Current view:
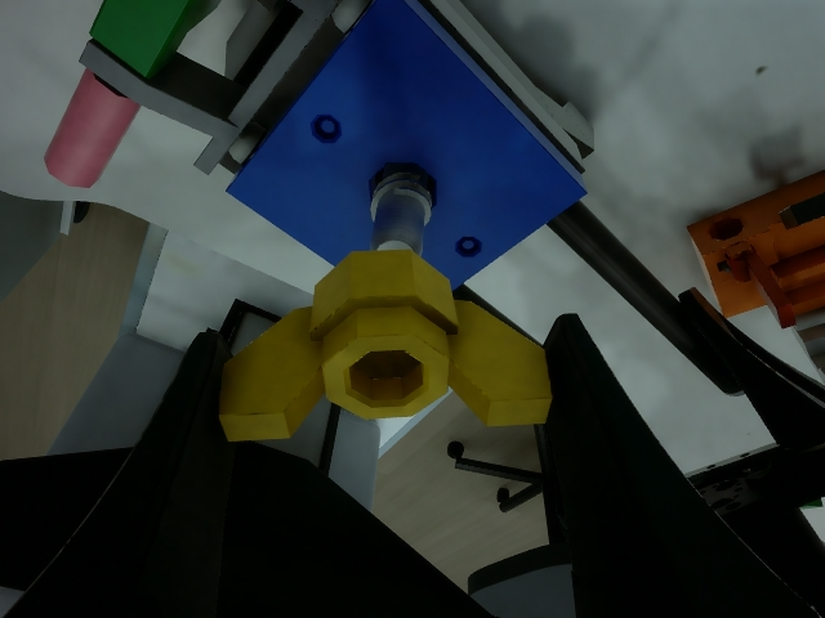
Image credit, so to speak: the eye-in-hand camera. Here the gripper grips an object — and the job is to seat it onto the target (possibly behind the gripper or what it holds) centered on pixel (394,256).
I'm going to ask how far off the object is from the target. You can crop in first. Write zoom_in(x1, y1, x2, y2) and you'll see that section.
zoom_in(260, 150, 540, 430)
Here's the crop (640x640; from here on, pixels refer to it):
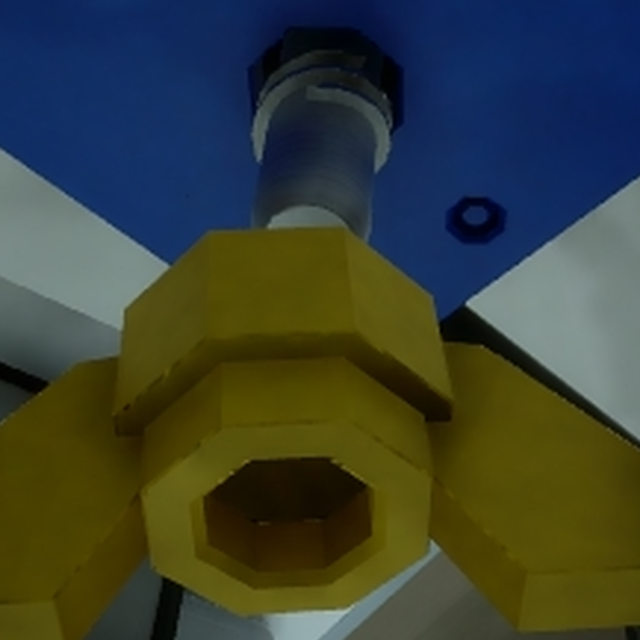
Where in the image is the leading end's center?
x=281, y=347
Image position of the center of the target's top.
x=307, y=241
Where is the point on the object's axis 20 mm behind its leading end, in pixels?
x=287, y=474
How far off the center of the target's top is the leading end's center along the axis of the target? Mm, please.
23 mm
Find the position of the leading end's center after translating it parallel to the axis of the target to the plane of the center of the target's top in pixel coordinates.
x=298, y=223
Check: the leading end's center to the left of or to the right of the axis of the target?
left
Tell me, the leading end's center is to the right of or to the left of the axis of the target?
left
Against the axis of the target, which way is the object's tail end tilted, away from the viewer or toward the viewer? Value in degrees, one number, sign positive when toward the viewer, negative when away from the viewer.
+3.8
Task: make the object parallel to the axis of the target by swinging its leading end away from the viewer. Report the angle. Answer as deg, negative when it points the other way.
-3.8
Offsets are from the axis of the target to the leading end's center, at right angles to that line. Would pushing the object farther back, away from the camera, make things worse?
No
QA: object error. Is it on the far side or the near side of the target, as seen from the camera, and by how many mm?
Near side, 3 mm
